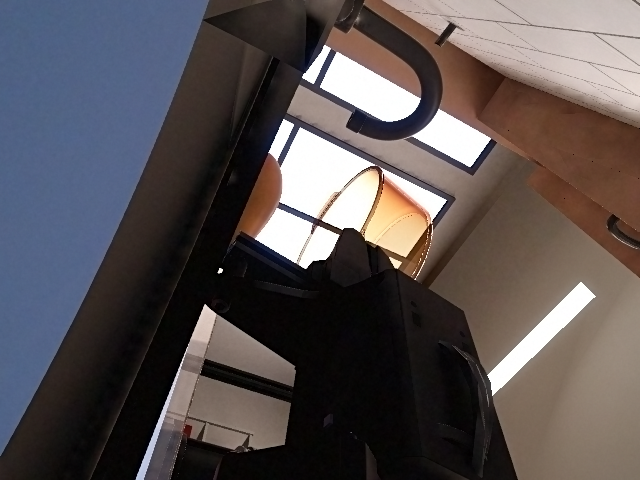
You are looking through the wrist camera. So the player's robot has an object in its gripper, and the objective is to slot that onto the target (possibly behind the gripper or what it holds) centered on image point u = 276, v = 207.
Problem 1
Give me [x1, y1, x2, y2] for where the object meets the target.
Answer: [220, 130, 470, 380]
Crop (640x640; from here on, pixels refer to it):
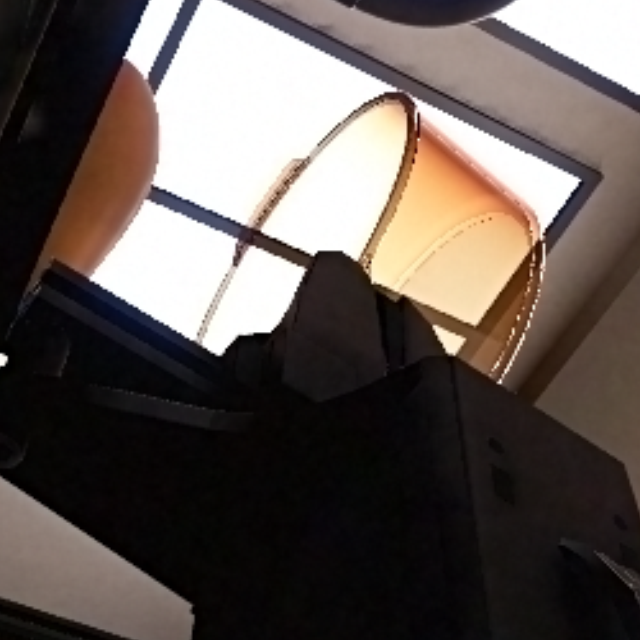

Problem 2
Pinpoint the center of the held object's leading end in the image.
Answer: x=286, y=259

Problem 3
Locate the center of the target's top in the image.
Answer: x=143, y=197

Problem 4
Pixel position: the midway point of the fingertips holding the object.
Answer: x=339, y=312

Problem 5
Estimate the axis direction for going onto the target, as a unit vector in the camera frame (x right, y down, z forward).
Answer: [-0.89, -0.38, -0.25]

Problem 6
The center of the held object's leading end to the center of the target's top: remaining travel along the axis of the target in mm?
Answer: 34.3 mm

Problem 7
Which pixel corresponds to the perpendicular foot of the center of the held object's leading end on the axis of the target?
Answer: x=298, y=265

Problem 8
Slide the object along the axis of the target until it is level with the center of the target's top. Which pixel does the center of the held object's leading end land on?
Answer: x=137, y=194

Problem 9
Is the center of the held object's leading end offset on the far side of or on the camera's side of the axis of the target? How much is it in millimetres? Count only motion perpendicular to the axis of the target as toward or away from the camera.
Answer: Can't tell exactly from this view: probably between 2.0 mm to the far side and 18.0 mm to the far side. I'd look again from closer, or from another side.

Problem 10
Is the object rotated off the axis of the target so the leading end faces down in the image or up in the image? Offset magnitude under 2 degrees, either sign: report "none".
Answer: Up

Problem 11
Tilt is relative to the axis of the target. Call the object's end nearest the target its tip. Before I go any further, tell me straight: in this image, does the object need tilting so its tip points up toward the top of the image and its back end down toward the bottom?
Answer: No
